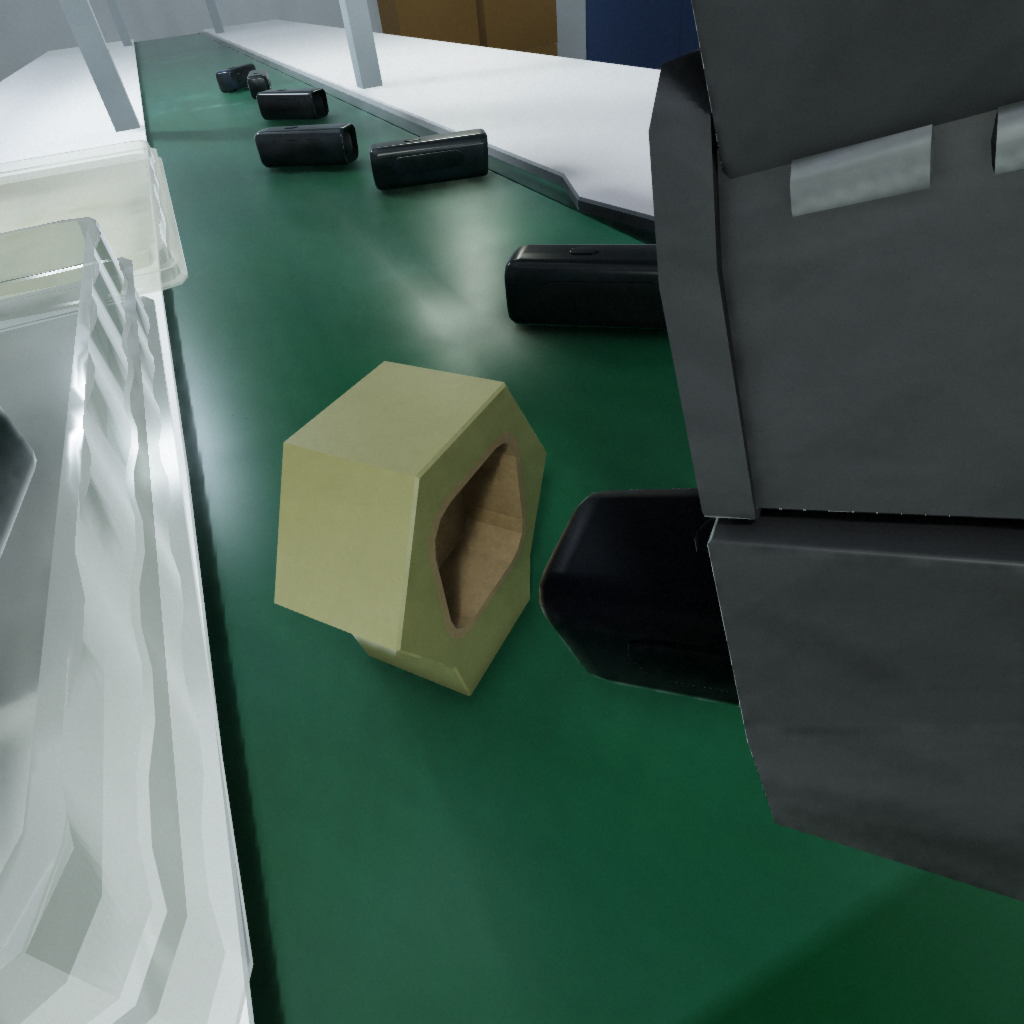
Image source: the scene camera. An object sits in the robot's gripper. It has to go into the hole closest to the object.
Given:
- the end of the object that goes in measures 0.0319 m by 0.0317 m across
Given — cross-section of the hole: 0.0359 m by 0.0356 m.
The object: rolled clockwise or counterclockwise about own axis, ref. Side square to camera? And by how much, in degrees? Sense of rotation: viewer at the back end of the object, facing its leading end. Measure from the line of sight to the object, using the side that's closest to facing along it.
Clockwise, 35.1°

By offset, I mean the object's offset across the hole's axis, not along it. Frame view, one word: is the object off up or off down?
down

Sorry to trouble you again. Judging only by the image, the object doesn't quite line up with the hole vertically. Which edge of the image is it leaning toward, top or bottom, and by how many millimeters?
Bottom, 4 mm

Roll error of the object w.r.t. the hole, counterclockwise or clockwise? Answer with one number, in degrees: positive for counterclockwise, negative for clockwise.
9.6

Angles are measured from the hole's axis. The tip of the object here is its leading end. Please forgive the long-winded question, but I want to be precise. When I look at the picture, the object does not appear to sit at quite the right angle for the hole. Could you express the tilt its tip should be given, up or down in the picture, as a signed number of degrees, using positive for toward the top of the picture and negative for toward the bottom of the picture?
+10.5°

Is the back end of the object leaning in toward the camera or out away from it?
toward

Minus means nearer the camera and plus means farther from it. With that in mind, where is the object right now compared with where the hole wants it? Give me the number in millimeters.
-2 mm

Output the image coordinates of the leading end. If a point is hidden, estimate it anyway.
(582, 583)

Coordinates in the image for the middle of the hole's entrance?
(484, 536)

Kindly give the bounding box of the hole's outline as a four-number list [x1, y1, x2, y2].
[428, 428, 525, 643]

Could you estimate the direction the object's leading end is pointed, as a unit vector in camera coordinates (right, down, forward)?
[-0.78, 0.00, 0.62]

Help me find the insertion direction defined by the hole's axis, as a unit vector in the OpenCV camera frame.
[-0.89, -0.24, 0.39]

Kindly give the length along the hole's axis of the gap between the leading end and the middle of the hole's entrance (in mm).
26 mm

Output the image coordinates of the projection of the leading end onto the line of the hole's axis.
(589, 566)

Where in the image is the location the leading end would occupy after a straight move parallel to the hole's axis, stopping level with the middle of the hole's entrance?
(476, 551)

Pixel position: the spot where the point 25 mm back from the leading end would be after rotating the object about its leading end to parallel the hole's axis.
(702, 619)
